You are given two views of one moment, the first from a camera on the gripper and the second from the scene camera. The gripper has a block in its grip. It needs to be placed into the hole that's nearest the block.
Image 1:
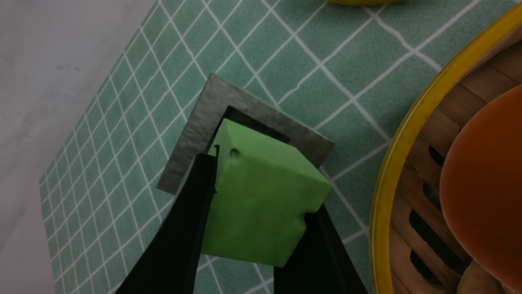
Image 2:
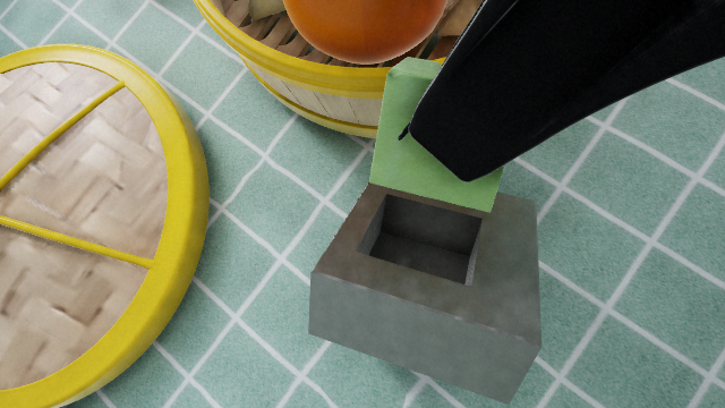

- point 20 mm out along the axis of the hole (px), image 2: (435, 185)
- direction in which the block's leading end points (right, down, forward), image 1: [-0.24, -0.37, 0.90]
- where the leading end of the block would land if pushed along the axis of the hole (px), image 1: (242, 150)

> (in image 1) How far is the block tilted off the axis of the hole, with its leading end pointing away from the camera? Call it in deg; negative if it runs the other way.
-4

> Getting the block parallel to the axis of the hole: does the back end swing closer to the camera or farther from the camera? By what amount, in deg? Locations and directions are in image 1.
closer, 4°
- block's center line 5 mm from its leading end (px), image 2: (437, 162)
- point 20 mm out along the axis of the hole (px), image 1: (246, 169)
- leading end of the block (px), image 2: (433, 177)
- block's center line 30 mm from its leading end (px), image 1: (262, 215)
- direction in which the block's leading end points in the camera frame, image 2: [-0.14, 0.88, 0.45]

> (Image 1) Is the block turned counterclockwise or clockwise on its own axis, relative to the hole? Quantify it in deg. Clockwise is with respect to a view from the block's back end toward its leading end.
counterclockwise, 4°
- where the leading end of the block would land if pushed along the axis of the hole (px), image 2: (420, 235)
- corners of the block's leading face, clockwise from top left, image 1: (223, 116), (296, 147), (262, 210), (190, 191)
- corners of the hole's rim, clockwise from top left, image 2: (386, 193), (482, 218), (472, 287), (354, 251)
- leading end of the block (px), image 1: (245, 169)
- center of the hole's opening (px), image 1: (244, 153)
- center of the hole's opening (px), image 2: (423, 233)

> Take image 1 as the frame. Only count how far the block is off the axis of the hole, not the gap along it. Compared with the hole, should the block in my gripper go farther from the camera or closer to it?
It should go farther from the camera.

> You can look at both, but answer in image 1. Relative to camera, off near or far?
Near

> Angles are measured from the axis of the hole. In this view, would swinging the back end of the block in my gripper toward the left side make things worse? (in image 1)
No

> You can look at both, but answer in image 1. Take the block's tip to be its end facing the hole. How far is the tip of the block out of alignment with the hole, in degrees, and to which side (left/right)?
7 degrees, left
